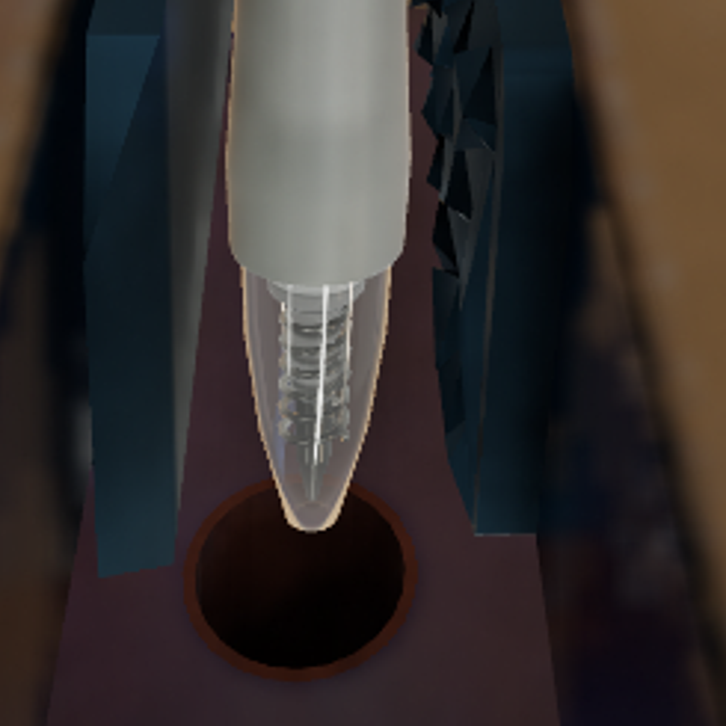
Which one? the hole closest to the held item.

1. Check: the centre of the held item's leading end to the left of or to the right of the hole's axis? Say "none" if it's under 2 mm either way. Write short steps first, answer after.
Leading end at (312, 514), hole at (300, 570)
Gap along the axis ≈ 2.1 mm
Pushed straight in, it lands at (311, 540)
Its miss has a component of 11.2 px right
Scale that way ≈ 16.01 px/mm
Offset = 11.2 / 16.01 = 0.7 mm
Final answer: none
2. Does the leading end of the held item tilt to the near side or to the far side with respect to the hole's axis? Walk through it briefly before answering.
If it were straight, the held item would be seen about 43° from end-on
It's seen about 56° from end-on
Its tail end leans 56 - 43 = 13° to the far side, so its leading end points to the near side
Final answer: Near side
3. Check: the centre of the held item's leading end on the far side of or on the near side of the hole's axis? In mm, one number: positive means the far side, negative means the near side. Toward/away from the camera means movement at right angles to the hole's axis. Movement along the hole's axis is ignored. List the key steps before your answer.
Leading end at (312, 514), hole at (300, 570)
Gap along the axis ≈ 2.1 mm
Pushed straight in, it lands at (311, 540)
Its miss has a component of 29.0 px to the far side
Scale that way ≈ 14.0 px/mm
Offset = 29.0 / 14.0 = 2.1 mm
Final answer: 2.1
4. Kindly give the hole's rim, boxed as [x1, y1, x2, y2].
[194, 482, 405, 669]
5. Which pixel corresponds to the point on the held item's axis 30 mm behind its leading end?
(319, 48)
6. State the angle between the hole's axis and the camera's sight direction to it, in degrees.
41 degrees
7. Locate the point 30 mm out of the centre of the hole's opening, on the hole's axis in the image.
(304, 159)
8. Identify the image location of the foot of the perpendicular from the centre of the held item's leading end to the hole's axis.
(300, 543)
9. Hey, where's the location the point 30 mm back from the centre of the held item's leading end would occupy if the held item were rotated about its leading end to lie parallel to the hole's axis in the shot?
(316, 105)
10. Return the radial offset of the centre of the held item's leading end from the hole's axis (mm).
2.2 mm
